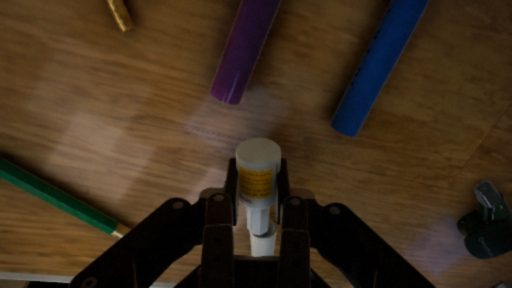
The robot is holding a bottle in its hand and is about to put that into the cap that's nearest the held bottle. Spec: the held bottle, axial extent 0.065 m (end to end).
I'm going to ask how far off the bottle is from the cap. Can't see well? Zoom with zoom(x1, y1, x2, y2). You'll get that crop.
zoom(170, 148, 310, 288)
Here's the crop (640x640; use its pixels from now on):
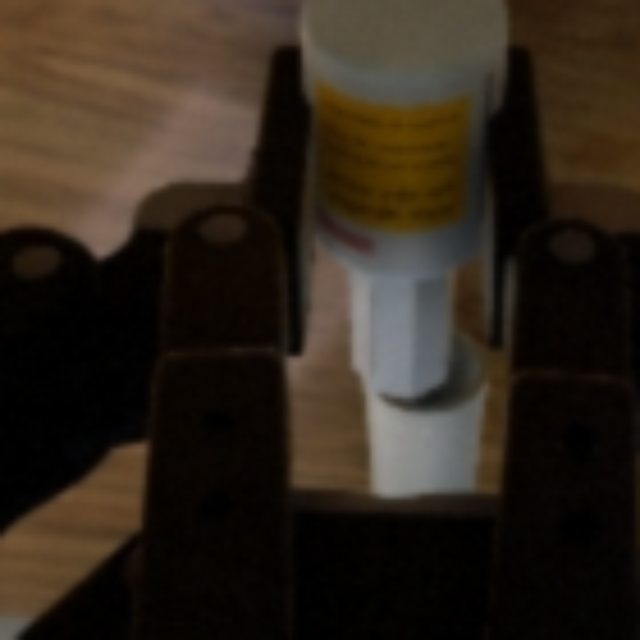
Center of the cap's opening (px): (425, 365)
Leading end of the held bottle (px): (402, 358)
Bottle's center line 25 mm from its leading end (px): (403, 238)
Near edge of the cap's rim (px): (425, 405)
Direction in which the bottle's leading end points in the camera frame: [0.00, 0.81, 0.58]
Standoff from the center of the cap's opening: 8.5 mm
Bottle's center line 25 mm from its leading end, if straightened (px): (403, 228)
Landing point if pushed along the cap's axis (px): (402, 399)
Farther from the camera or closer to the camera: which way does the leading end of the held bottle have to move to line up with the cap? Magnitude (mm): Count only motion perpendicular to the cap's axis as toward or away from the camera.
7.0 mm farther
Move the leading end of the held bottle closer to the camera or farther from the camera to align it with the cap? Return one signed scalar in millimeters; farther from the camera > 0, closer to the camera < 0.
7.0
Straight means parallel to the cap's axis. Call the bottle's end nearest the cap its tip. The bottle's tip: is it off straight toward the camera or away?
Away, by 4.7°.
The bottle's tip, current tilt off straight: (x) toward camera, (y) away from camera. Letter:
y
